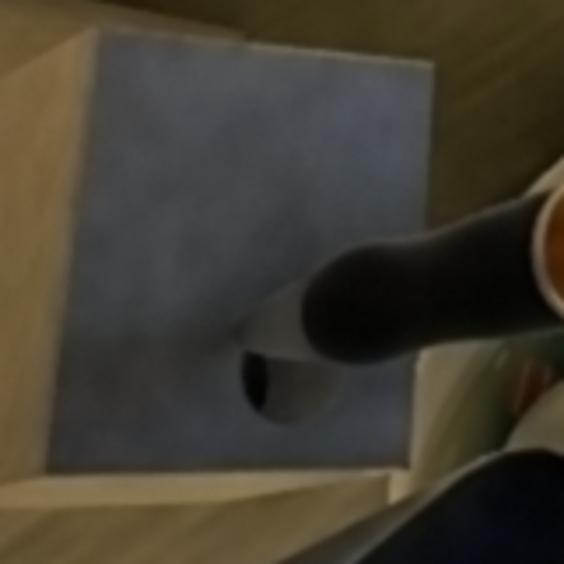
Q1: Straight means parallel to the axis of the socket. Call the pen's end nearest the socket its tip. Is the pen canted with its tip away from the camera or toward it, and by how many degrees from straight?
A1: Tip toward the camera, 5°
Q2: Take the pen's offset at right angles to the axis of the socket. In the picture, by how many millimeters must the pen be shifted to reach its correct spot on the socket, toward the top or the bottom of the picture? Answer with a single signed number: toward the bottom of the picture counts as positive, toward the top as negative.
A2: +4.0 mm
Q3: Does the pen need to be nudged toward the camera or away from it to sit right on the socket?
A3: Away from it
